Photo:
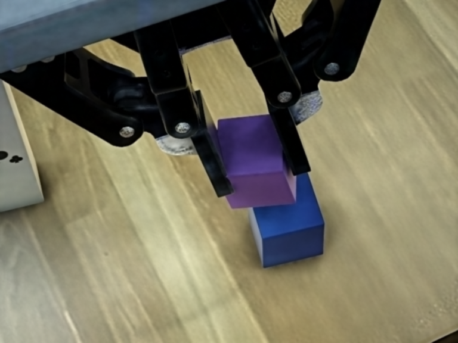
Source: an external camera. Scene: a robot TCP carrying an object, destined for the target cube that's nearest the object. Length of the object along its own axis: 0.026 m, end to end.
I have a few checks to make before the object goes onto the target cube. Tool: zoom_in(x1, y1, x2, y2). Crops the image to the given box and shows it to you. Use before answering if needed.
zoom_in(150, 80, 370, 300)
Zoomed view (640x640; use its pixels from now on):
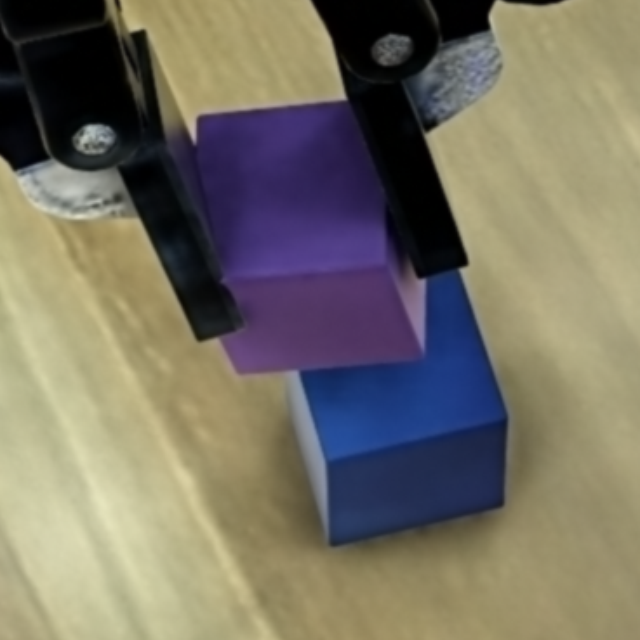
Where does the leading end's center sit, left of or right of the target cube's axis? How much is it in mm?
Left, 8.0 mm
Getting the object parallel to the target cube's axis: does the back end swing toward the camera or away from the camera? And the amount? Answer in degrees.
Away, 2 degrees
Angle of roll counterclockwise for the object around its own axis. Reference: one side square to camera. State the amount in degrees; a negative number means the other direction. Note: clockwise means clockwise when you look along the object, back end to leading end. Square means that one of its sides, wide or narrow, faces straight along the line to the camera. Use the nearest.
-22
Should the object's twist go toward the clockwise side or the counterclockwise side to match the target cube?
counterclockwise
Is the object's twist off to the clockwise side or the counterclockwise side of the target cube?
clockwise
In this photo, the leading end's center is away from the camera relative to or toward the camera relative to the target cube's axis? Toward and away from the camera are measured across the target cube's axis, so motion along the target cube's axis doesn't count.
Away
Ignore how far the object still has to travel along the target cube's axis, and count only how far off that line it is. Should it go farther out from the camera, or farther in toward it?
Farther in toward the camera, 3.7 mm.
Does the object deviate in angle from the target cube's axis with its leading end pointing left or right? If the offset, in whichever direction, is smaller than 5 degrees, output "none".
Right
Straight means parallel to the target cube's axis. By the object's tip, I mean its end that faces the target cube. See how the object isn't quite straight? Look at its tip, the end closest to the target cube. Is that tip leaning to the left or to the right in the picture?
Right
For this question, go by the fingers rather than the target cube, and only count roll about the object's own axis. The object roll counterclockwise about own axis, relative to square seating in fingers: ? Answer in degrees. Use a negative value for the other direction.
-13
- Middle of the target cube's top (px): (393, 361)
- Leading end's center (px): (332, 285)
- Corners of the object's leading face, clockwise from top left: (242, 212), (427, 195), (425, 361), (235, 377)
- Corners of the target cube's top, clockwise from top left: (278, 304), (459, 263), (511, 419), (325, 463)
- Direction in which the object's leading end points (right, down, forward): [0.24, 0.50, 0.84]
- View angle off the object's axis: 32 degrees
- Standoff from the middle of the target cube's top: 14.0 mm
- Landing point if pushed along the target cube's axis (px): (334, 339)
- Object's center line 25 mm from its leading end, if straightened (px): (328, 182)
